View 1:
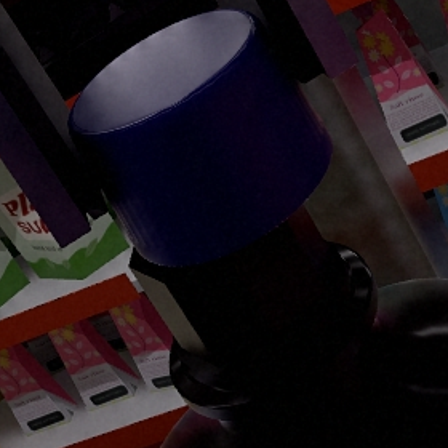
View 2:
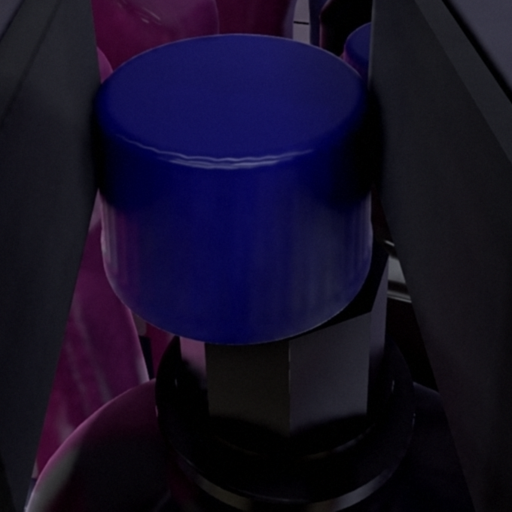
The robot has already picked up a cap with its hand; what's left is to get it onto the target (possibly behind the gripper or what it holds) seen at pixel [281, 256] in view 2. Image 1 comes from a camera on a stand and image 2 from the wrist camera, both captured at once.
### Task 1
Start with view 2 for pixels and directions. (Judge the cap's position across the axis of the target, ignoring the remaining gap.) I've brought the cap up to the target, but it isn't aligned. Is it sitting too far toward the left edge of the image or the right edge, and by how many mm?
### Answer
The left edge, 4.8 mm
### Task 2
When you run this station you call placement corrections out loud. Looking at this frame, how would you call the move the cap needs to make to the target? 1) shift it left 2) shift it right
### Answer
2
